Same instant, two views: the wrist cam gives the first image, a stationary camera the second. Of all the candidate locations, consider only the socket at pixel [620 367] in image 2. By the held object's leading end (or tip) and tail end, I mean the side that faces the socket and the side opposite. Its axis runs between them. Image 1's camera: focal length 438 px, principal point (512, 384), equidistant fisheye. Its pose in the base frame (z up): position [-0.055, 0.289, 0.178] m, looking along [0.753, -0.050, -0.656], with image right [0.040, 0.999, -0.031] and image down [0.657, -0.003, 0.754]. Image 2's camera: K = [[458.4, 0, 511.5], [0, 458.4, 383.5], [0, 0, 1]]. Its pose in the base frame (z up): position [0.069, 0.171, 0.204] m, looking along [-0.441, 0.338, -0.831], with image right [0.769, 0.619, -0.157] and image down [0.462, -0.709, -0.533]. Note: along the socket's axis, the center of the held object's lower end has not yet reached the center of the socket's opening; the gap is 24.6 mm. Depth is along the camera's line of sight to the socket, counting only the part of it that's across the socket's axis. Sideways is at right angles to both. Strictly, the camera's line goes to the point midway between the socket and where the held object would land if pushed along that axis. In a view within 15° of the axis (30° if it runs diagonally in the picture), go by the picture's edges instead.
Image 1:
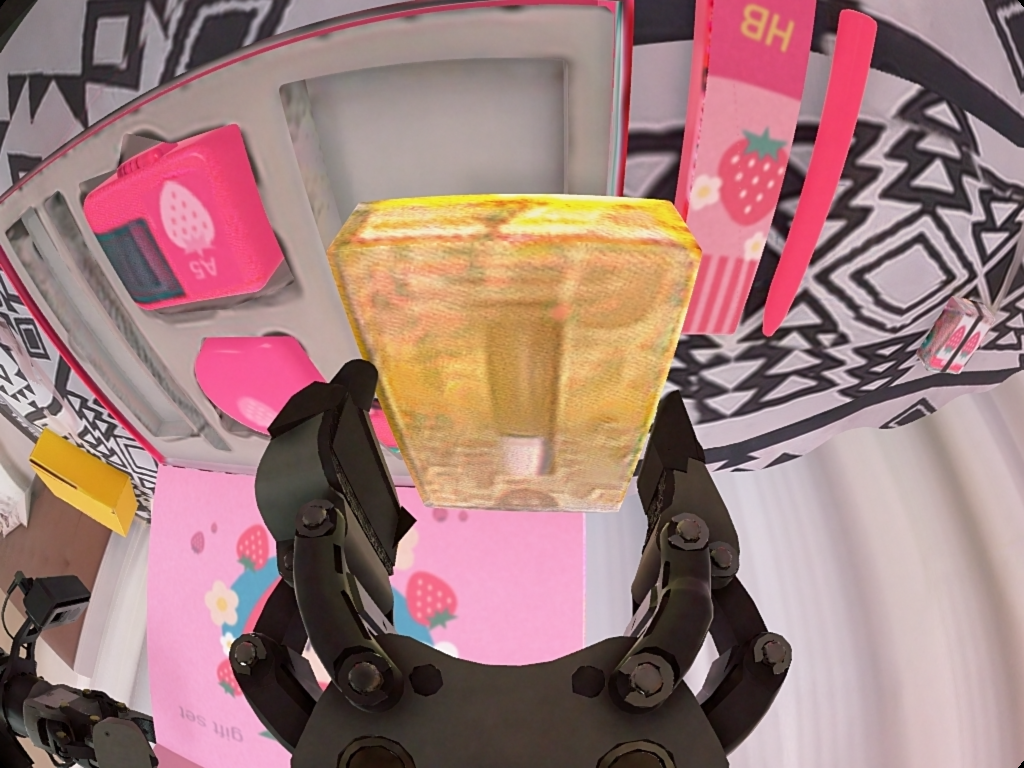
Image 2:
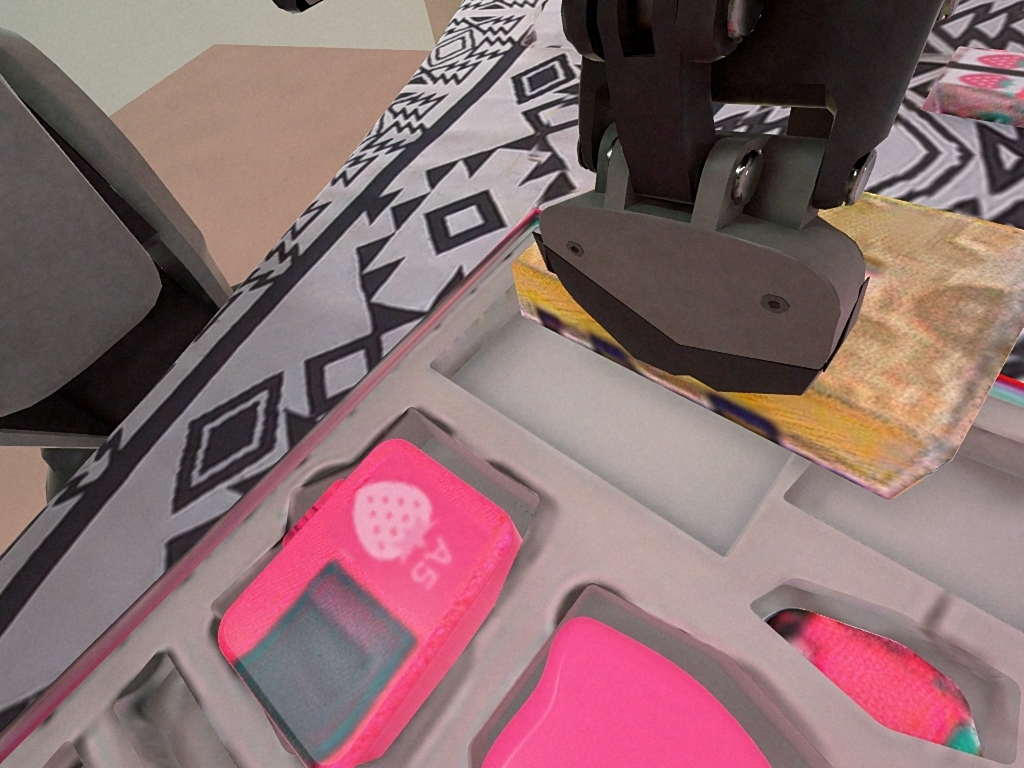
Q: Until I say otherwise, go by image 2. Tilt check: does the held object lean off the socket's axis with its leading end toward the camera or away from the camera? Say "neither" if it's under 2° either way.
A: neither
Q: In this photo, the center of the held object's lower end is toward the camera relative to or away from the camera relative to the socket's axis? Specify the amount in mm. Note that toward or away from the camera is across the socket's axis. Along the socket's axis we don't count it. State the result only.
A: 14.7 mm away
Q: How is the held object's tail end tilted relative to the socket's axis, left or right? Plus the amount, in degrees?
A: 0.4° left
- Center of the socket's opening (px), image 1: (443, 257)
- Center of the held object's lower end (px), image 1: (519, 369)
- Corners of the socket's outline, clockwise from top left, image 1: (276, 86), (575, 48), (562, 387), (375, 387)
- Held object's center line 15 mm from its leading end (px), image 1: (519, 405)
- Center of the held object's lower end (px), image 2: (739, 309)
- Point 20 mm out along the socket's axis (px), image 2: (623, 334)
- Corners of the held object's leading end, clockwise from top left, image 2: (637, 192), (1001, 302), (917, 515), (520, 314)
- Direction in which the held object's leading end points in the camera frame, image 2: [0.16, 0.55, 0.82]
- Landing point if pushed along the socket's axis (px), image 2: (722, 354)
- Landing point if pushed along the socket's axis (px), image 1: (521, 319)
